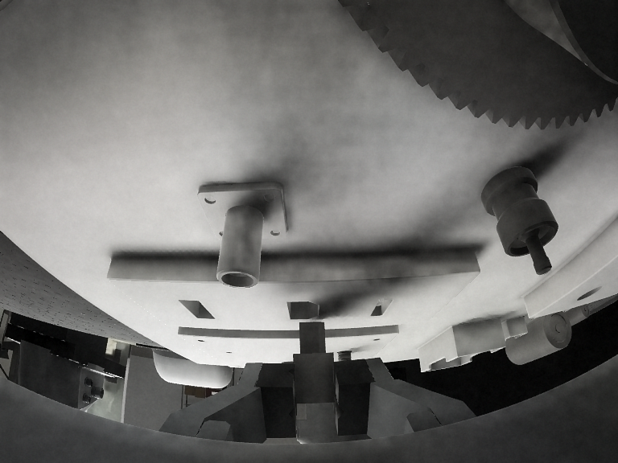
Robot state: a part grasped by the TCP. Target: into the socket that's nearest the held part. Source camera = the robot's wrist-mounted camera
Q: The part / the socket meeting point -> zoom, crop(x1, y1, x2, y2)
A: crop(220, 270, 390, 440)
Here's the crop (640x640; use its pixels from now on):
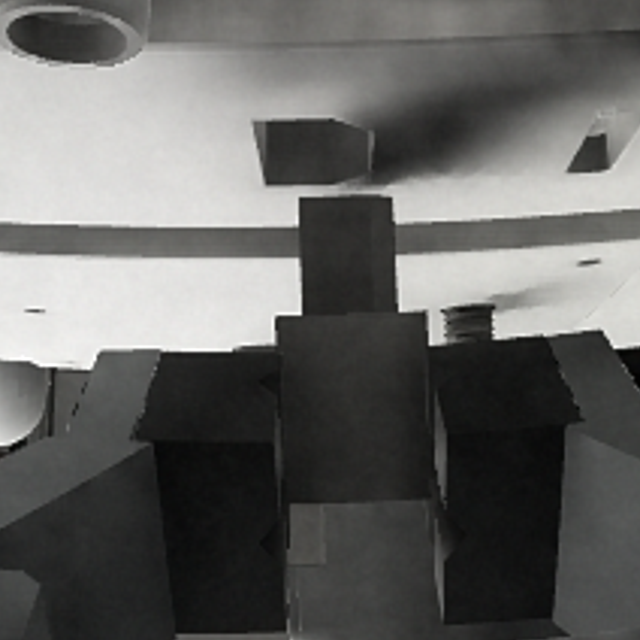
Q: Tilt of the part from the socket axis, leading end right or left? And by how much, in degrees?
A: left, 1°
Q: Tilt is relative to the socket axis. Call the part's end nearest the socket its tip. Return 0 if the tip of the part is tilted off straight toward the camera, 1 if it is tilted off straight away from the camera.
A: 0
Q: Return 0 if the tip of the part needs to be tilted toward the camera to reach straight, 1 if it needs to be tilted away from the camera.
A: 1
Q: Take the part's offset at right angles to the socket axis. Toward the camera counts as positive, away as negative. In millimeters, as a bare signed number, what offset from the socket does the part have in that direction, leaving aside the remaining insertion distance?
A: -3.4
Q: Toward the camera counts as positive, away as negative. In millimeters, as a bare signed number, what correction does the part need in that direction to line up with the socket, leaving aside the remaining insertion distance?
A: 3.4
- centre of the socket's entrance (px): (314, 156)
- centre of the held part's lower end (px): (345, 206)
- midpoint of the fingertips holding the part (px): (354, 413)
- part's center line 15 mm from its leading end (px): (351, 368)
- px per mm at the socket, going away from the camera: 3.5
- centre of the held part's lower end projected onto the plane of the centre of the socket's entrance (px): (344, 167)
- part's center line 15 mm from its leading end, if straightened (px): (350, 367)
